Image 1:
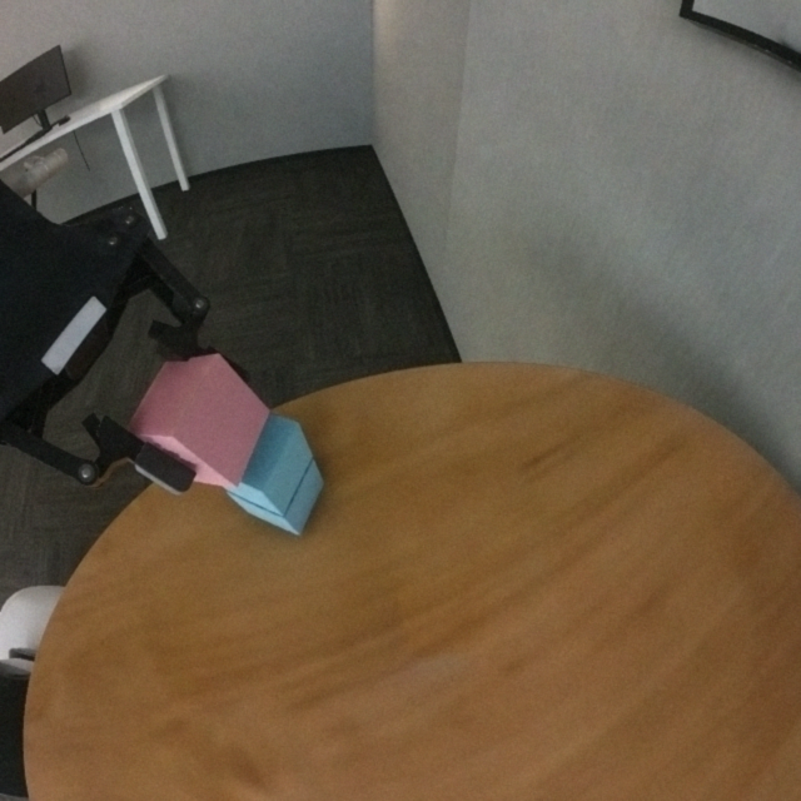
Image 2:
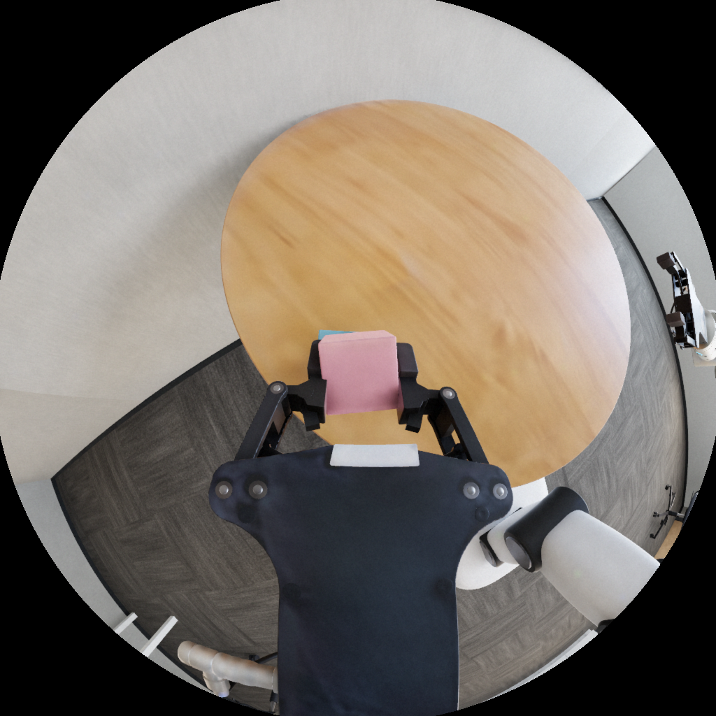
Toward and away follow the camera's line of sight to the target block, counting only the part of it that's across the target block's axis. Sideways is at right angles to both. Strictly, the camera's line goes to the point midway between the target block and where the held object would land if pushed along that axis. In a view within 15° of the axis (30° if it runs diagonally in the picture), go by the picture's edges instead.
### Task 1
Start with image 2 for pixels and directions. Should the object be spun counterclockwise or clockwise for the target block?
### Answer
Clockwise
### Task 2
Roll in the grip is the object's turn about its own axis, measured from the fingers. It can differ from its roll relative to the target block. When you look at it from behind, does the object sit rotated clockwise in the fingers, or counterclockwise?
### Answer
counterclockwise
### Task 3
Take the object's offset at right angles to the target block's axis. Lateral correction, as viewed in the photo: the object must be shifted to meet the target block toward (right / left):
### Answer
Left
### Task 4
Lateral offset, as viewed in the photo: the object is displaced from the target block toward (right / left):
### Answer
Right
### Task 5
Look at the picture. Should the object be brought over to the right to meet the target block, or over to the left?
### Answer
left
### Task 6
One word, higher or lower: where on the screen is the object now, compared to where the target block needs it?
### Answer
lower
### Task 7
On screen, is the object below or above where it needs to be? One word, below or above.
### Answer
below
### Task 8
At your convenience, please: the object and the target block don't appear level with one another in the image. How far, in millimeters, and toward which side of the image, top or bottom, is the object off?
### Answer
Toward the bottom, 3.0 mm
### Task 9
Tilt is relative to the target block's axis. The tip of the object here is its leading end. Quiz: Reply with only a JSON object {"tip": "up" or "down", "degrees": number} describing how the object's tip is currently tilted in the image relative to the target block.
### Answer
{"tip": "up", "degrees": 20}
